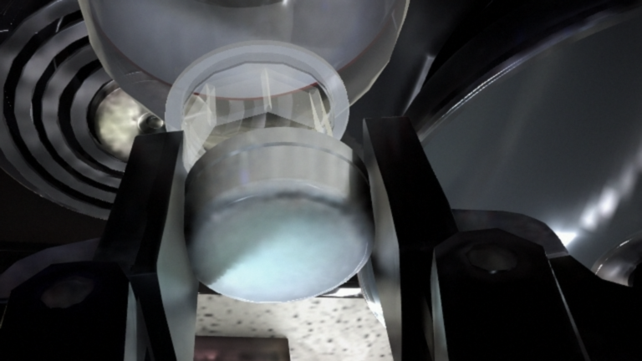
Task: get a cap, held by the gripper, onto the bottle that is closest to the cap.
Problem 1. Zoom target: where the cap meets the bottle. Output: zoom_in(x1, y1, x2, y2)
zoom_in(100, 0, 430, 330)
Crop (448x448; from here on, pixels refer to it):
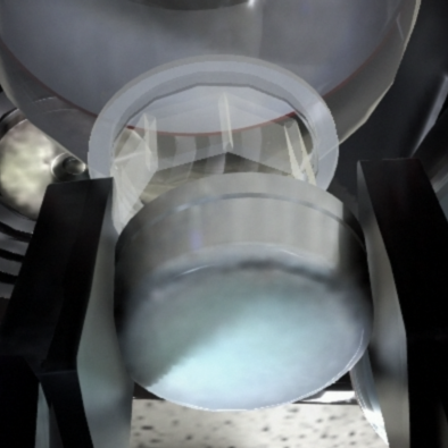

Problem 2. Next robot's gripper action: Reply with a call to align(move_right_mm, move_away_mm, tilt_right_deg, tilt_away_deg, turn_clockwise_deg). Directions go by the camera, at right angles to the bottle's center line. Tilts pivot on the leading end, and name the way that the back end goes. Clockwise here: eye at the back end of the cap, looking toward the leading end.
align(-1.9, -5.2, 1, 0, 0)

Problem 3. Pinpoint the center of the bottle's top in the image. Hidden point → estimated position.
[218, 221]

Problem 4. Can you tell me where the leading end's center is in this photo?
[240, 261]

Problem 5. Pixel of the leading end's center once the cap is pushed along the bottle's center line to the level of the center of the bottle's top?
[239, 251]
